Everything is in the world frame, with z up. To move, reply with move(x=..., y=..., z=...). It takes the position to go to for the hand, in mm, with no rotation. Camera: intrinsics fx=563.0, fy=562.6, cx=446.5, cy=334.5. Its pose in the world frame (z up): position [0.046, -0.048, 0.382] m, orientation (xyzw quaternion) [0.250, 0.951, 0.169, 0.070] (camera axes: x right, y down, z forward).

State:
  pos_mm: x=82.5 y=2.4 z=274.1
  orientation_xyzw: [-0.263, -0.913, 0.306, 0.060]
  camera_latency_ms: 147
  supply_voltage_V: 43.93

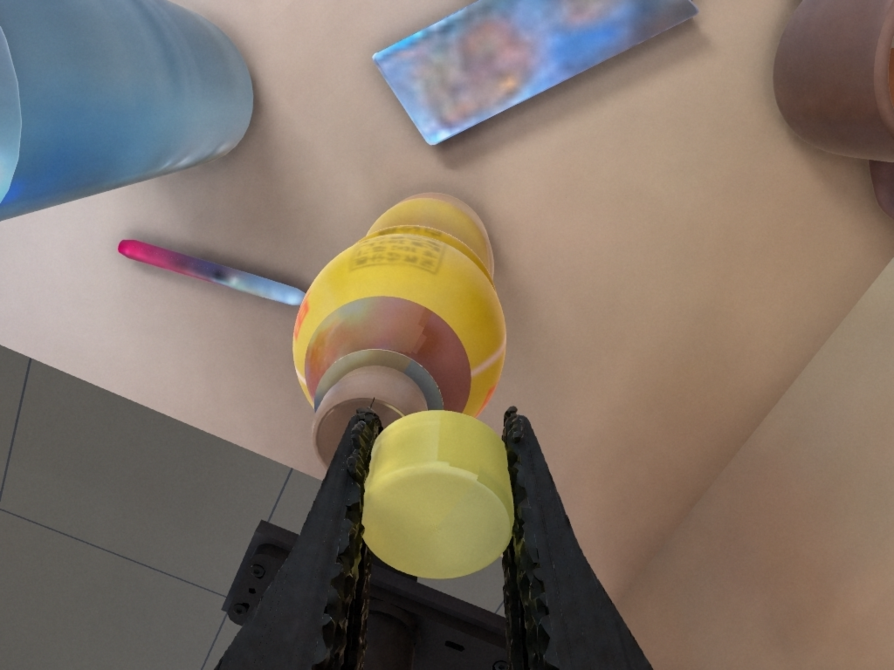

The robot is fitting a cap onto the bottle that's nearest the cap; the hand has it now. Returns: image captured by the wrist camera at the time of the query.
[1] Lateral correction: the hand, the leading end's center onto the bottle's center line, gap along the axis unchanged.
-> move(x=96.7, y=-6.8, z=274.1)
